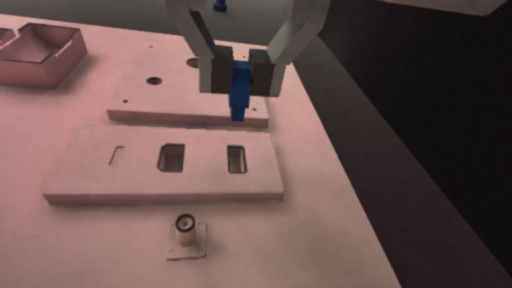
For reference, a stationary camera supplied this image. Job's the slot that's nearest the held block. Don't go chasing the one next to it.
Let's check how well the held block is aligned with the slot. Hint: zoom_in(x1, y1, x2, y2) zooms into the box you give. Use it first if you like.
zoom_in(170, 40, 340, 210)
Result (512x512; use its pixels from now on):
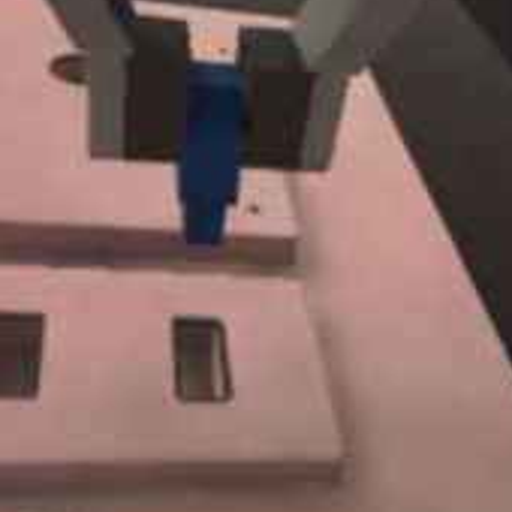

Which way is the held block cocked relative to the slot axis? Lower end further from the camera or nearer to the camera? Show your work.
Lower end at [199, 216]
20 mm back along its center line: [209, 108]
If it were straight, that would be at [213, 113]
The difference has a component of 4.6 px further from the camera
At about 3.1 px/mm, that's 4.6 / 3.1 = 1.5 mm
Its top leans asin(1.5 / 20) = 4° that way, so its lower end points nearer to the camera
Answer: Nearer

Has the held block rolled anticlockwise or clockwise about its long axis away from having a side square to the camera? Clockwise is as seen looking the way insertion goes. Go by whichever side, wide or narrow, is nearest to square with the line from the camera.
Anticlockwise

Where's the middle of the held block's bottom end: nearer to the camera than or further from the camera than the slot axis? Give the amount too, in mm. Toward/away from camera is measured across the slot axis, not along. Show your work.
Lower end at [199, 216], slot at [200, 357]
Gap along the axis ≈ 30.2 mm
Pushed straight in, it lands at [182, 336]
Its miss has a component of 18.3 px further from the camera
Scale that way ≈ 3.6 px/mm
Offset = 18.3 / 3.6 = 5.1 mm
Answer: Further, 5.1 mm

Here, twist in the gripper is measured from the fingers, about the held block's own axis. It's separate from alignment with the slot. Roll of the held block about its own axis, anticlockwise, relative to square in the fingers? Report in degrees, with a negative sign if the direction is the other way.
1

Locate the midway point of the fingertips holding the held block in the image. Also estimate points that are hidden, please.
[206, 156]
